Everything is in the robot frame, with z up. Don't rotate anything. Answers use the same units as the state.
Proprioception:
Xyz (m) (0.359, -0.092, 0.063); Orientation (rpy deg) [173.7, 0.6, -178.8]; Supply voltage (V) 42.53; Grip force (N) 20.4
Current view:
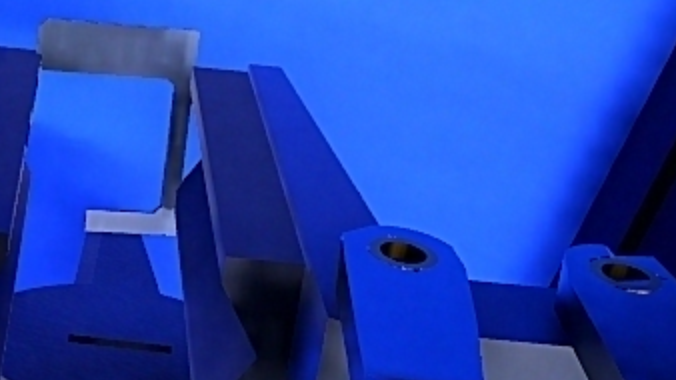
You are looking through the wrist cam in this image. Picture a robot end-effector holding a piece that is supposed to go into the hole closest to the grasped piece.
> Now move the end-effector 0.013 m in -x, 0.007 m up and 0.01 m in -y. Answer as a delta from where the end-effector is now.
(-0.013, -0.010, 0.007)
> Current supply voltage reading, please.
42.53 V
